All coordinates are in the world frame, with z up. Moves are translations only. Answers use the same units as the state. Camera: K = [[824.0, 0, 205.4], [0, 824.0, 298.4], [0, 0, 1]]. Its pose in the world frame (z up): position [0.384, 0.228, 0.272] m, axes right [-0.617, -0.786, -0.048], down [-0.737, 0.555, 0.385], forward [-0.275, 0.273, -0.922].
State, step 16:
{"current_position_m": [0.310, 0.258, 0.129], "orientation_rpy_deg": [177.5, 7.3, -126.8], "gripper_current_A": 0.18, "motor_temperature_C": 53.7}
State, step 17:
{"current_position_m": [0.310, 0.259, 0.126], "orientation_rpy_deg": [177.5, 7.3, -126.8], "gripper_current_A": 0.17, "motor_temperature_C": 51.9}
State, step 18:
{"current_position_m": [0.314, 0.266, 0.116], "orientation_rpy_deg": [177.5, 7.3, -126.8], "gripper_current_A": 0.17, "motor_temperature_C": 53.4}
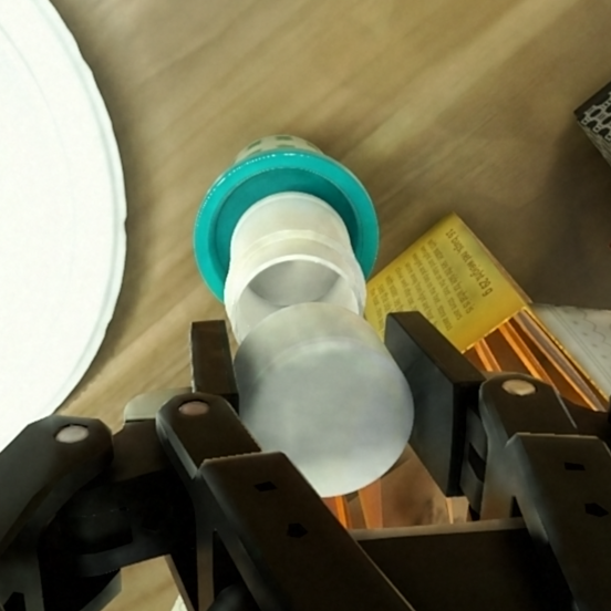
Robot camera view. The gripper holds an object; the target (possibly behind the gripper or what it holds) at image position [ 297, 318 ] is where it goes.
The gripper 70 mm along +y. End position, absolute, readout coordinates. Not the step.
[0.314, 0.336, 0.116]
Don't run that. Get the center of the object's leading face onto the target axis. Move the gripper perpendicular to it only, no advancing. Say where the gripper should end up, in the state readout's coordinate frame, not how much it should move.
[0.319, 0.264, 0.116]
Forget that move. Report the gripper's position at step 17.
[0.310, 0.259, 0.126]
